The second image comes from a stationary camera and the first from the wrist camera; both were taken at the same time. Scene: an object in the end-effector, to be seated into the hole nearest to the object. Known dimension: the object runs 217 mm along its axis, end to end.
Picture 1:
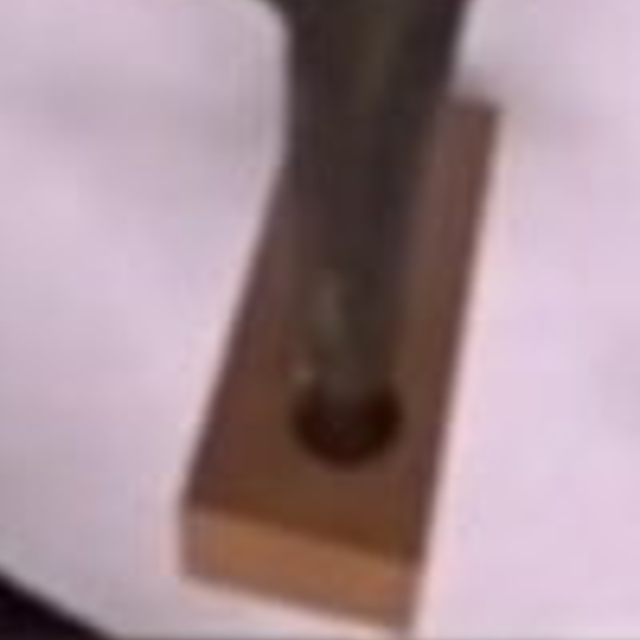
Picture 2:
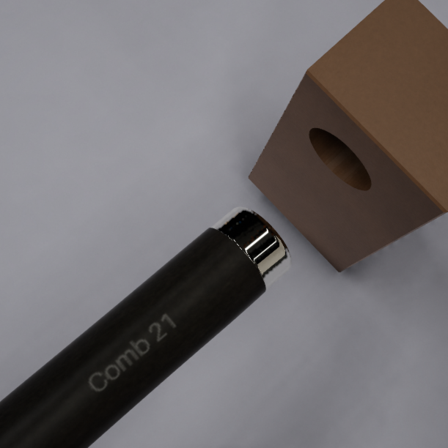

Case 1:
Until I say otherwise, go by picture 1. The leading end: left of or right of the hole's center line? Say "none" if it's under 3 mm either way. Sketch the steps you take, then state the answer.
Leading end at (339,350), hole at (345,412)
Gap along the axis ≈ 25.9 mm
Pushed straight in, it lands at (334,427)
Its miss has a component of 10.2 px left
Scale that way ≈ 5.87 px/mm
Offset = 10.2 / 5.87 = 1.7 mm
So: none
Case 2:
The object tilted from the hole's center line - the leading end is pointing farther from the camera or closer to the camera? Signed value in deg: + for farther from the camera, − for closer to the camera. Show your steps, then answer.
If it were straight, the object would be seen about 28° from end-on
It's seen about 21° from end-on
Its tail end leans 28 - 21 = 7° closer to the camera, so its leading end points farther from the camera
So: +7
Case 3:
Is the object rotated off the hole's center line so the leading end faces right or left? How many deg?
1 degree left
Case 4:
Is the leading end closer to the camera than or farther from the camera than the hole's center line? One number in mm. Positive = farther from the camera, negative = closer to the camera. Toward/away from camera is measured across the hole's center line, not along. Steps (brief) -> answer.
Picture 1: leading end at (339,350), hole at (345,412)
Picture 2: leading end at (266,235), hole at (339,159)
Let g be the gap along the axis, d the offset away from picture 1's camera, and s the offset to the right in picture 1
s ≈ -1.7 mm
In picture 1 it looks 8.9 mm out along the axis: 0.44 g + 0.9 d + 0.01 s = 8.9
In picture 2 it looks 23.3 mm out along the axis: 0.94 g + 0.33 d + 0.06 s = 23.3
Solving: g = 25.9 mm, d = -2.7 mm
So: -2.7
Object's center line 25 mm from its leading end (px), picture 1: (346,285)
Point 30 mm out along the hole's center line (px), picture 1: (352,322)
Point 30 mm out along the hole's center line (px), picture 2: (247,245)
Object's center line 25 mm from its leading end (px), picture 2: (183,305)
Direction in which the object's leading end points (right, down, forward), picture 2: [0.75, -0.61, 0.28]
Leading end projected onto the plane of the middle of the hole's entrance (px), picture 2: (346,160)
